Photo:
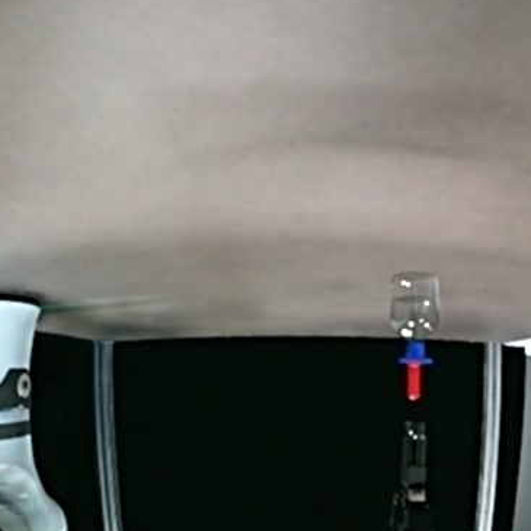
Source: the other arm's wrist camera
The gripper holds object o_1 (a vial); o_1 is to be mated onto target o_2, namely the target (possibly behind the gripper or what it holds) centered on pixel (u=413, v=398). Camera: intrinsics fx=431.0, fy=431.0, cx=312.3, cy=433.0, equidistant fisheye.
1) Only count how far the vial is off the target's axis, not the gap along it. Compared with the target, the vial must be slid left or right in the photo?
Left
